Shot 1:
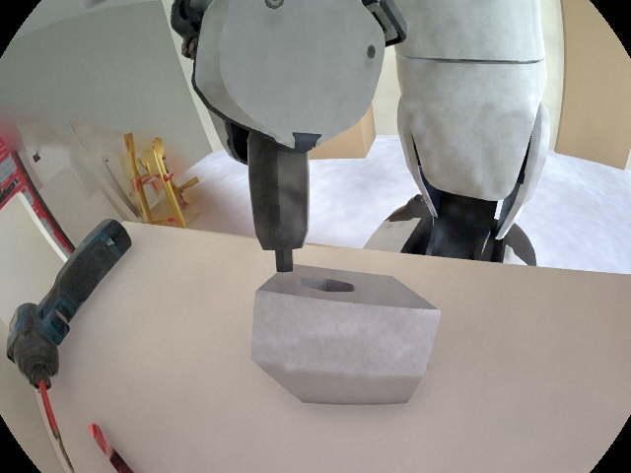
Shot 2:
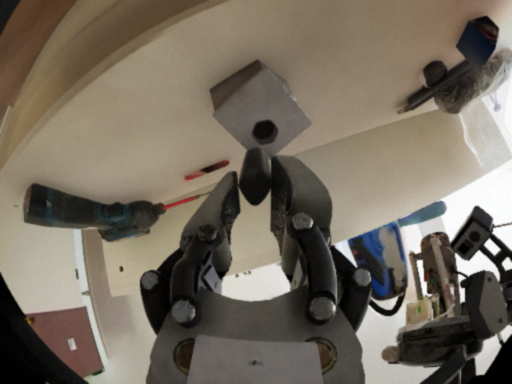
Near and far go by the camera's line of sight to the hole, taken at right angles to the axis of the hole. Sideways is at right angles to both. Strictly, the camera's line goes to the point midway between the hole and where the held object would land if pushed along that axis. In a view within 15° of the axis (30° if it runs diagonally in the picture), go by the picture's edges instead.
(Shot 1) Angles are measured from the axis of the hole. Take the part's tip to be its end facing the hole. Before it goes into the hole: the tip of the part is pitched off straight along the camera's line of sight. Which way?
Away from the lens
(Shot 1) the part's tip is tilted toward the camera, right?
no
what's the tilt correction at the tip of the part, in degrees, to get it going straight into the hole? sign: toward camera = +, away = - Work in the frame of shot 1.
+2°
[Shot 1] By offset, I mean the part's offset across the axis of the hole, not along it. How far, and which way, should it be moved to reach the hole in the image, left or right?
13.6 mm right
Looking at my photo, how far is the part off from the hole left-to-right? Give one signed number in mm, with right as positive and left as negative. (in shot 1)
-13.6 mm
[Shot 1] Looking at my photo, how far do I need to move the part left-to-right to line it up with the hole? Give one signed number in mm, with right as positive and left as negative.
+13.6 mm
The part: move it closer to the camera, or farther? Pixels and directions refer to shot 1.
Farther
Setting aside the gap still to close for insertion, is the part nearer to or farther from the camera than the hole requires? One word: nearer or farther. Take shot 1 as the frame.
nearer
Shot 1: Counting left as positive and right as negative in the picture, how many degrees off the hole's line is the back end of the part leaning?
10°
